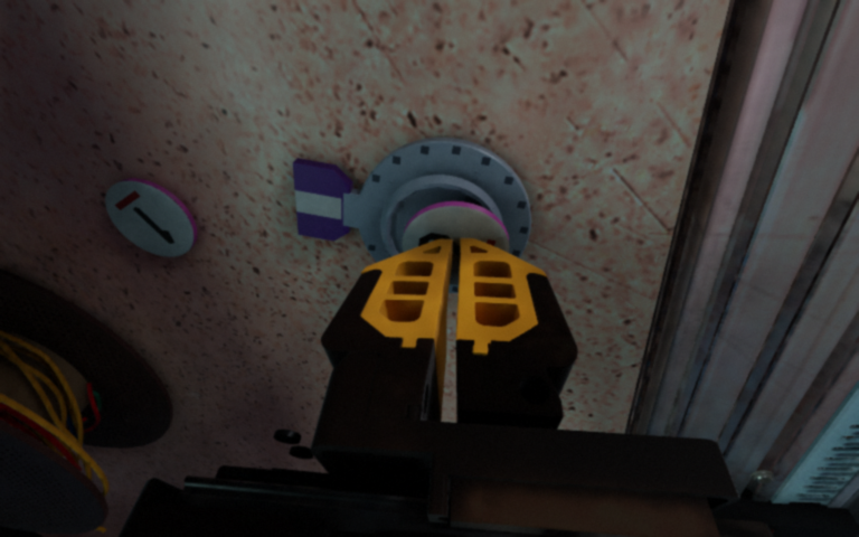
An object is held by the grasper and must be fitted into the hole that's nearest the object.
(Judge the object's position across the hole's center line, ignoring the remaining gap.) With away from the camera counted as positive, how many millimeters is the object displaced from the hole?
-2.8 mm
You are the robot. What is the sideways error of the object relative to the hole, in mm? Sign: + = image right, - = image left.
+6.2 mm
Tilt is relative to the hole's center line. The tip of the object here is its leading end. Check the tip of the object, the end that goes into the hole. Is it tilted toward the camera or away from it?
Toward the camera
